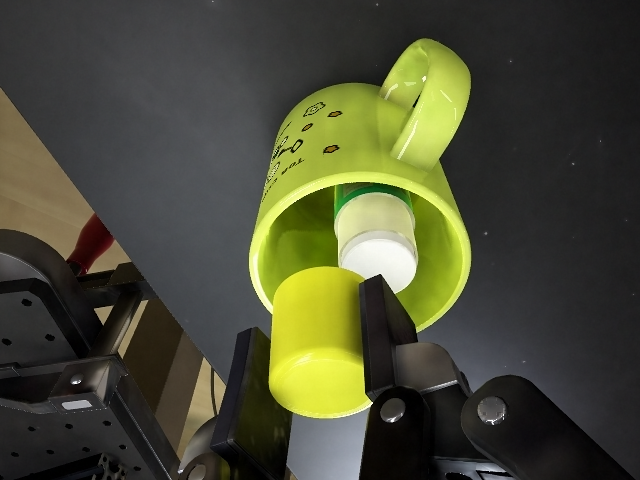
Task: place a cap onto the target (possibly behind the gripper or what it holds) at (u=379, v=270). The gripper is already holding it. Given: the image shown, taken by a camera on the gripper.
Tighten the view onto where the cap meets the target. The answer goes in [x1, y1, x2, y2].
[200, 130, 510, 440]
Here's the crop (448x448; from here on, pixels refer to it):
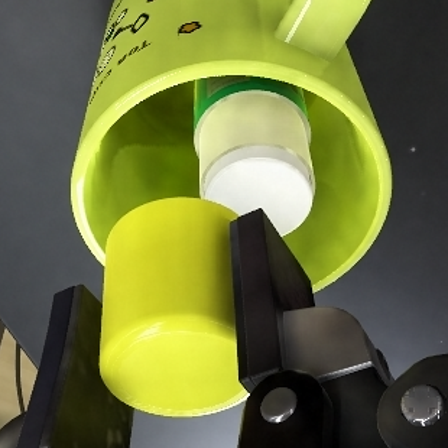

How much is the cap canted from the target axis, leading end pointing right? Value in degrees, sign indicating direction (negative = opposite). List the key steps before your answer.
Leading end at (180, 250)
20 mm back along its center line: (183, 330)
If it were straight, that would be at (178, 324)
The difference has a component of 3.9 px right
At about 5.39 px/mm, that's 3.9 / 5.39 = 0.7 mm
Its rear end leans asin(0.7 / 20) = 2° that way, so its leading end points left
=> -2

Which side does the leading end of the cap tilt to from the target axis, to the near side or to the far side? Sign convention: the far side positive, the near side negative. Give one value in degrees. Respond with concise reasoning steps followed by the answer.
Leading end at (180, 250)
20 mm back along its center line: (183, 330)
If it were straight, that would be at (178, 324)
The difference has a component of 6.6 px to the far side
At about 3.67 px/mm, that's 6.6 / 3.67 = 1.8 mm
Its rear end leans asin(1.8 / 20) = 5° that way, so its leading end points to the near side
=> -5

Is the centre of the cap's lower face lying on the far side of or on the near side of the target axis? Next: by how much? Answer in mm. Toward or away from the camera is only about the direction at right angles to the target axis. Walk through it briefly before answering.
Leading end at (180, 250), target at (258, 203)
Gap along the axis ≈ 19.4 mm
Pushed straight on, it lands at (182, 191)
Its miss has a component of 14.3 px to the near side
Scale that way ≈ 3.42 px/mm
Offset = 14.3 / 3.42 = 4.2 mm
=> Near side, 4.2 mm

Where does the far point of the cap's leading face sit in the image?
(184, 297)

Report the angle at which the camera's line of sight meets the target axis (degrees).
40°

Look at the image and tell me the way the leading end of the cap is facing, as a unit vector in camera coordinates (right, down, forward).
[-0.02, -0.66, 0.75]

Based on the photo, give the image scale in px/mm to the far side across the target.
3.4
